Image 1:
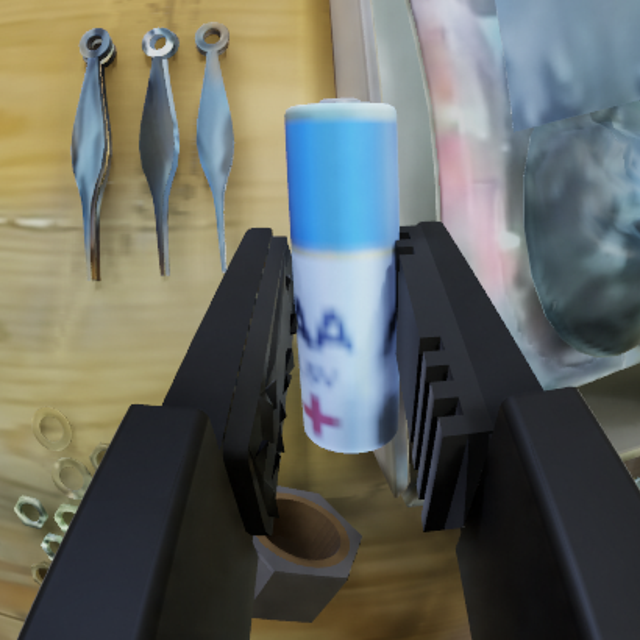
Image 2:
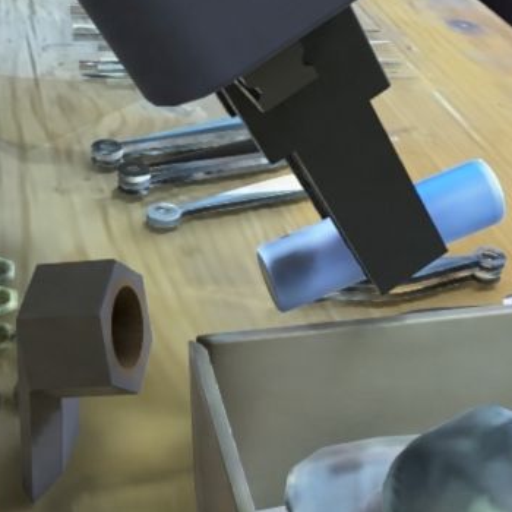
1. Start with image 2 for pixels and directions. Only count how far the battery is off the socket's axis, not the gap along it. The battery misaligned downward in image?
No

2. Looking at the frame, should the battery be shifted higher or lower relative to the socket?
Lower

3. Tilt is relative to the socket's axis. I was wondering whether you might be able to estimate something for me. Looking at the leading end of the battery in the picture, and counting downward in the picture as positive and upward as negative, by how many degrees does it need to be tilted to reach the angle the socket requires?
-19°

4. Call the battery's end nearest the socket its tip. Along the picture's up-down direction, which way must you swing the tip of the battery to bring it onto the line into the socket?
Upward

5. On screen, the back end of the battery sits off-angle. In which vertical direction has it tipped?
Up

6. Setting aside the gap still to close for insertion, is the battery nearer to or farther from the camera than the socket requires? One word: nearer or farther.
nearer

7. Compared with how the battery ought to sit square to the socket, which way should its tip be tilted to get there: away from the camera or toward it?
Away from the camera

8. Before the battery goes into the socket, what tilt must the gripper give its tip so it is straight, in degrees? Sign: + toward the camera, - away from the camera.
-20°

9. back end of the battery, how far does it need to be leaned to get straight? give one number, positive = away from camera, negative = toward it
-20°
